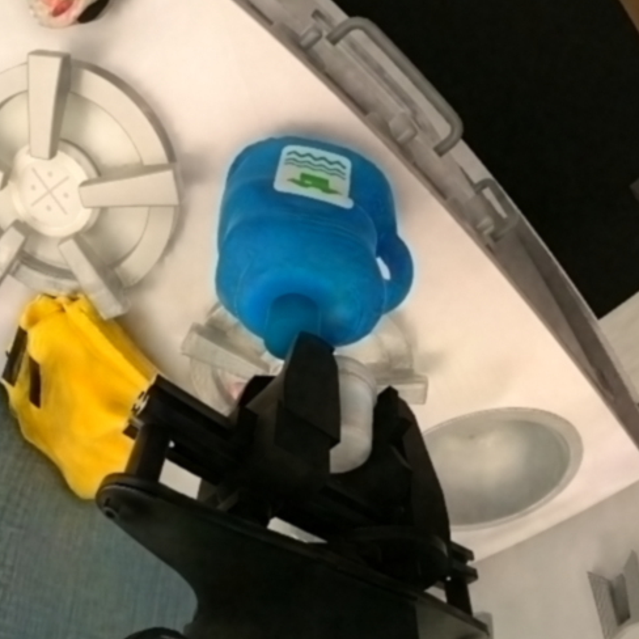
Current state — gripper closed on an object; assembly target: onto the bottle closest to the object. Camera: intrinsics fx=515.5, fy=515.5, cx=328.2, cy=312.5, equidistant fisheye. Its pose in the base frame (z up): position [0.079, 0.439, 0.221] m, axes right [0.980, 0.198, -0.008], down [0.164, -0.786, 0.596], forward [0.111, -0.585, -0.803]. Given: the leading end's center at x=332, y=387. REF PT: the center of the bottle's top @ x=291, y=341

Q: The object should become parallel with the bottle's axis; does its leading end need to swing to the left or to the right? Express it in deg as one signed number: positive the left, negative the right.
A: -1.3

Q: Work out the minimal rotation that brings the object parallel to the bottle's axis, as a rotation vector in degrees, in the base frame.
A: [3, -1, 0]

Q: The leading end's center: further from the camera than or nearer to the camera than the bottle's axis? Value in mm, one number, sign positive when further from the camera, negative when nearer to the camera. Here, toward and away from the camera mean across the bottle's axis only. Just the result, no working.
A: 13.9

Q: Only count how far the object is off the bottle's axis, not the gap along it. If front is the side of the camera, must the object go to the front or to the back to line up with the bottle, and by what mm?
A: To the front, 13.9 mm.

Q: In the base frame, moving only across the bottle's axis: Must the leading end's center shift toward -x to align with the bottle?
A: yes

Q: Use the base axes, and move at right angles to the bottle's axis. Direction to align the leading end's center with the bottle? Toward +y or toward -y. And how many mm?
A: +y, 12.1 mm

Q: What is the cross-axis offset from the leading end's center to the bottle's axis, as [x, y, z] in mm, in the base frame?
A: [-13.9, 12.1, 0.0]

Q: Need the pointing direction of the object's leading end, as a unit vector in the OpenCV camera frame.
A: [-0.02, -0.55, 0.83]

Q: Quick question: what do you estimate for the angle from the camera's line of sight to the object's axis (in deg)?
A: 41.7 deg

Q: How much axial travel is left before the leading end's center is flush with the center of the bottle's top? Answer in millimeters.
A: 3.0 mm

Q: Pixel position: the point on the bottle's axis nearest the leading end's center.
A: x=290, y=349

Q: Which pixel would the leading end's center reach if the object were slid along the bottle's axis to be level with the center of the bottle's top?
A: x=332, y=380
